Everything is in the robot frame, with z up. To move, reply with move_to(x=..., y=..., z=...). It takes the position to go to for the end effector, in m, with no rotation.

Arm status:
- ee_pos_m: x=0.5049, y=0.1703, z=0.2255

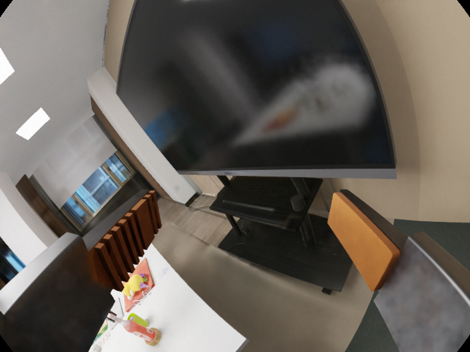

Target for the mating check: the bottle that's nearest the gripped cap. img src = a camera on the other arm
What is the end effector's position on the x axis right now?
0.5049
